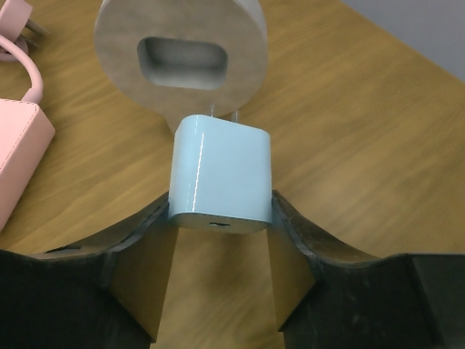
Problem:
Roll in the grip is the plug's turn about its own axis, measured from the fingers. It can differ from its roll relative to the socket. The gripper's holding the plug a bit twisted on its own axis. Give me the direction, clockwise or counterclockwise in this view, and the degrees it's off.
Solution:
Clockwise, 24.1°
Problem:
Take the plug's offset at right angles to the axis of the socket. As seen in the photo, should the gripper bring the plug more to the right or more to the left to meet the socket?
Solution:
It should bring it more to the left.
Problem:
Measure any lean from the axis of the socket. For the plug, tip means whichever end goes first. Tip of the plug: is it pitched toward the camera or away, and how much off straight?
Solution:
Toward, 7.0°
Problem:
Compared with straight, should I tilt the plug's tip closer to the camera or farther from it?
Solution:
Farther from the camera.
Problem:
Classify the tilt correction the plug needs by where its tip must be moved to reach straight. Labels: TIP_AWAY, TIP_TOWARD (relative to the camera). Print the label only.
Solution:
TIP_AWAY
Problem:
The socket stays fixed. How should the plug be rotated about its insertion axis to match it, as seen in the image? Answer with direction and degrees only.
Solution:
counterclockwise 17.9 degrees
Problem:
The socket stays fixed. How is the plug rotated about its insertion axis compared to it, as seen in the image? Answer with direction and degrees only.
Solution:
clockwise 17.9 degrees
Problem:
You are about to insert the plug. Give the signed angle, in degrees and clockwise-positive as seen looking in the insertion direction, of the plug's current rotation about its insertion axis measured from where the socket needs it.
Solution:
+17.9°
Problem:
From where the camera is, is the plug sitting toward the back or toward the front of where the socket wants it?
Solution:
front
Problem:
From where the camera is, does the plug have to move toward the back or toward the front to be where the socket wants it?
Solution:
back
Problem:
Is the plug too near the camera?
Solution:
Yes
